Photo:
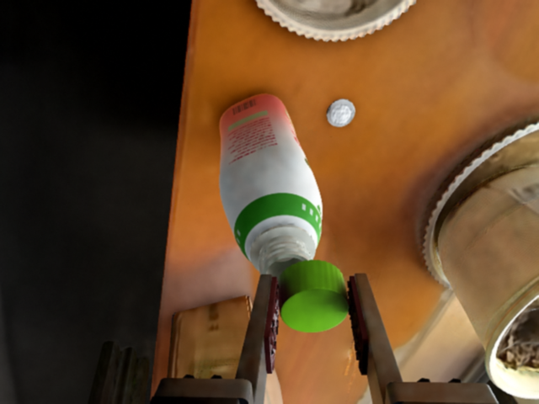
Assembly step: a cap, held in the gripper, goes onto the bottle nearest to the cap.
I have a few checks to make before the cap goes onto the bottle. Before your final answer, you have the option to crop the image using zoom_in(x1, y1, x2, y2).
zoom_in(220, 200, 370, 350)
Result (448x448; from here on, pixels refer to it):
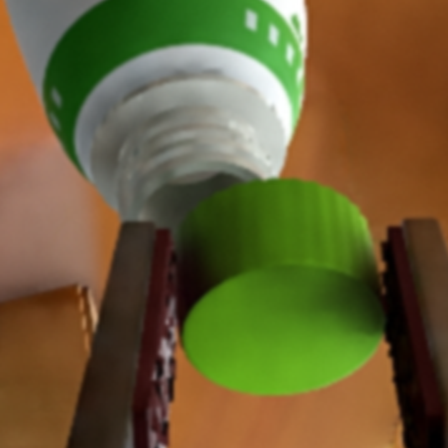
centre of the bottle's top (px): (201, 218)
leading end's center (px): (269, 249)
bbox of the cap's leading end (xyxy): [170, 177, 369, 314]
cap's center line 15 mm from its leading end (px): (282, 327)
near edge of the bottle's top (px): (187, 163)
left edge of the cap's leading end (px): (171, 266)
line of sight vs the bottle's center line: 45°
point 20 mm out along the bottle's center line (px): (221, 314)
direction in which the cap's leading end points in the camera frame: [-0.04, -0.58, 0.81]
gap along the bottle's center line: 8.2 mm
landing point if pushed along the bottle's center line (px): (260, 212)
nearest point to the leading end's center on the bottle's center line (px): (209, 255)
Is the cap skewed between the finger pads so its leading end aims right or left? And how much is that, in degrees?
left, 6°
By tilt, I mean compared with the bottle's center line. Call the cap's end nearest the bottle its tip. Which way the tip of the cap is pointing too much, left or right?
It points too much to the right.
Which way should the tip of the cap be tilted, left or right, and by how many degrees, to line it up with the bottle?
Left, 4 degrees
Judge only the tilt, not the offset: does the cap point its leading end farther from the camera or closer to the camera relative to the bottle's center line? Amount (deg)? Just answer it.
closer, 1°
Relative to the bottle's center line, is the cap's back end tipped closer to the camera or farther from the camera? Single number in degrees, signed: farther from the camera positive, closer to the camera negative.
1
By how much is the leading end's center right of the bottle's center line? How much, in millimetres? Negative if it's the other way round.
9.5
